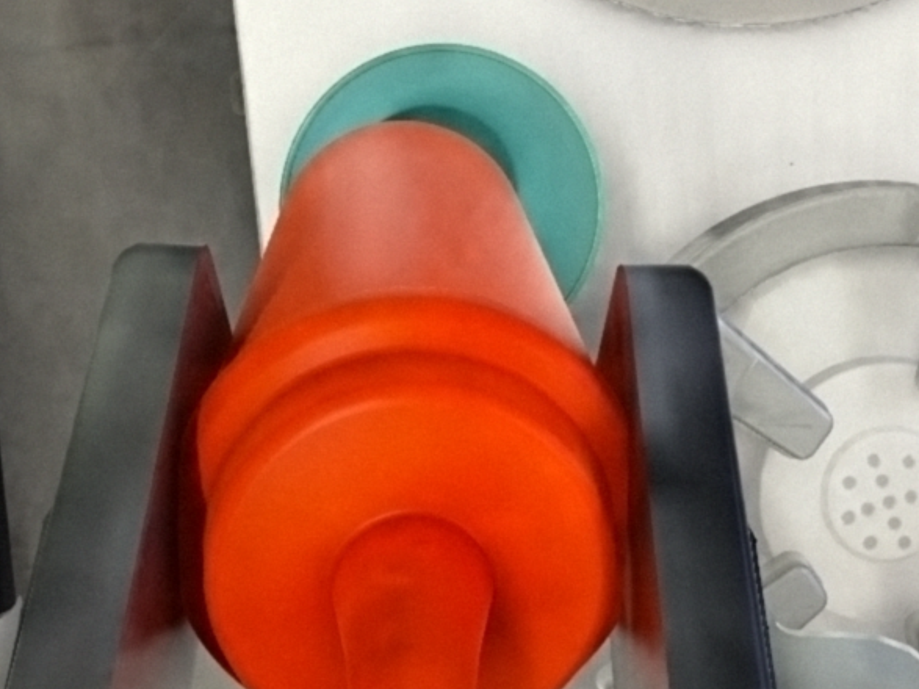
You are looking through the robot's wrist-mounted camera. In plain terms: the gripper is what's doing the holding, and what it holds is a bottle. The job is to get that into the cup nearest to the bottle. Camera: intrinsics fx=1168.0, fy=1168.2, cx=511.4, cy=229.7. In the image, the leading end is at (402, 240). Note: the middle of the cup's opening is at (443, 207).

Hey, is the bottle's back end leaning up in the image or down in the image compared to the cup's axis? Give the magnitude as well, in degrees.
down, 10 degrees
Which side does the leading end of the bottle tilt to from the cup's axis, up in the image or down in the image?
up
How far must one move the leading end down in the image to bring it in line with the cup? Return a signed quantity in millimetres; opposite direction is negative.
-4
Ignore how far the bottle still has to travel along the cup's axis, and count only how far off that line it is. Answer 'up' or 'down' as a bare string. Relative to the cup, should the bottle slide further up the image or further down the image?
up
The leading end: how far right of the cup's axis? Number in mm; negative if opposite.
-6
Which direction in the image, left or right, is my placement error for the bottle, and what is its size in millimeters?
Left, 6 mm
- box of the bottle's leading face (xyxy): [278, 119, 524, 356]
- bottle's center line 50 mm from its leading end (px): (406, 361)
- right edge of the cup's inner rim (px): (598, 206)
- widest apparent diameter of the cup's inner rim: 312 px
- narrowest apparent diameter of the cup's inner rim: 306 px
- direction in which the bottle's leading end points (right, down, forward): [-0.10, -0.24, 0.97]
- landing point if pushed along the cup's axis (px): (402, 236)
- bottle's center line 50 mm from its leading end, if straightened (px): (404, 279)
